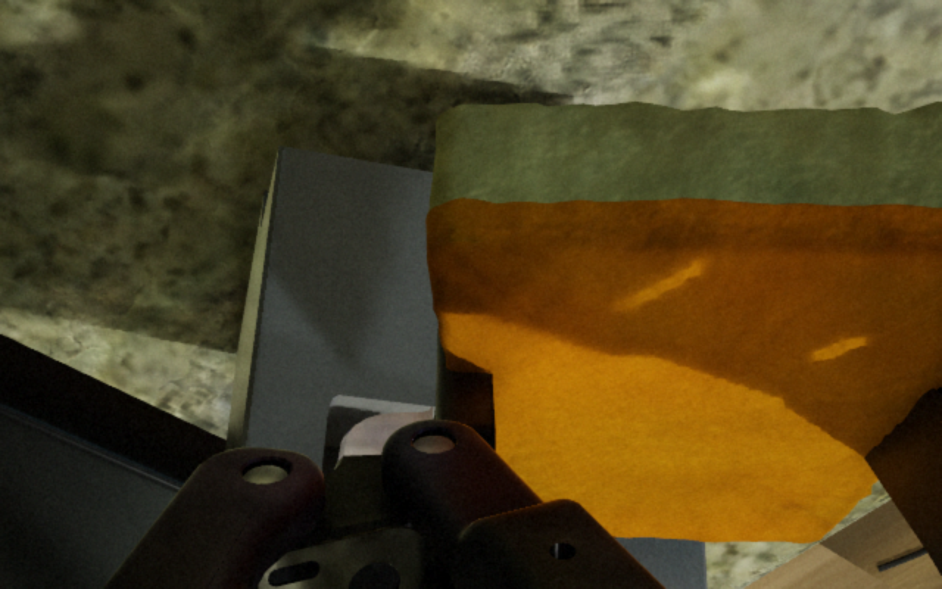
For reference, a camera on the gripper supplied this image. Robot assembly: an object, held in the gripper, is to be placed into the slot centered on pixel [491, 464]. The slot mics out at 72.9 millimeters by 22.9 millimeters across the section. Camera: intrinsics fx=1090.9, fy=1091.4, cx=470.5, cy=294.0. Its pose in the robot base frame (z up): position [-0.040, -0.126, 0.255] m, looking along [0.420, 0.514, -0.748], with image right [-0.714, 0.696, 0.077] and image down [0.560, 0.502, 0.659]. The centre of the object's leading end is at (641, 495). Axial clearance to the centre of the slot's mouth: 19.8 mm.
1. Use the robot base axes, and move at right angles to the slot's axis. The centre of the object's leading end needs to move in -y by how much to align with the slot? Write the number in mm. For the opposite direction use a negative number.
24
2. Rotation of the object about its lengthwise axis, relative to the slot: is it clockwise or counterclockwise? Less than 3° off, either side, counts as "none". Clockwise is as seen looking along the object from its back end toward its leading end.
none
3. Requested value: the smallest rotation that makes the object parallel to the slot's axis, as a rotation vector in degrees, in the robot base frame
[-8, -1, -16]
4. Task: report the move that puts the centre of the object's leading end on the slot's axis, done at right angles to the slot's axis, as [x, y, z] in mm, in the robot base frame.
[10.1, -24.1, -7.9]
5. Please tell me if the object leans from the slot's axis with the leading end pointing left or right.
right
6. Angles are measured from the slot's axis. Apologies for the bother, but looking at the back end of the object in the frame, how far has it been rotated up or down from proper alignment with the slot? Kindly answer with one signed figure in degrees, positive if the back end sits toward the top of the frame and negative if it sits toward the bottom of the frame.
+4°
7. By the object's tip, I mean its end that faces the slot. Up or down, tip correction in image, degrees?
Up 4°
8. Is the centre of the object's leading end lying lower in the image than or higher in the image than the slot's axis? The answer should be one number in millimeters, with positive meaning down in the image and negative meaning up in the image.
10
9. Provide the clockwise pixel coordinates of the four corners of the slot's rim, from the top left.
(329, 393), (646, 432), (649, 533), (319, 500)
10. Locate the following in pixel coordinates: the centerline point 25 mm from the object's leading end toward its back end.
(655, 453)
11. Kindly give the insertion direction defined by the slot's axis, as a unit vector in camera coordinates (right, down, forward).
[-0.27, 0.39, 0.88]
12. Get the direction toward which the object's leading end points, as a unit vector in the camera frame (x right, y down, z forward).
[0.04, 0.47, 0.88]
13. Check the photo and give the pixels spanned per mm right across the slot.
4.5
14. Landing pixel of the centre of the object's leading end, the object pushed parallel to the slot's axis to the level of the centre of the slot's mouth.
(604, 516)
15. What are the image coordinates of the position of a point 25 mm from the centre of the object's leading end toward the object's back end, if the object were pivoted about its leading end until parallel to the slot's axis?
(696, 463)
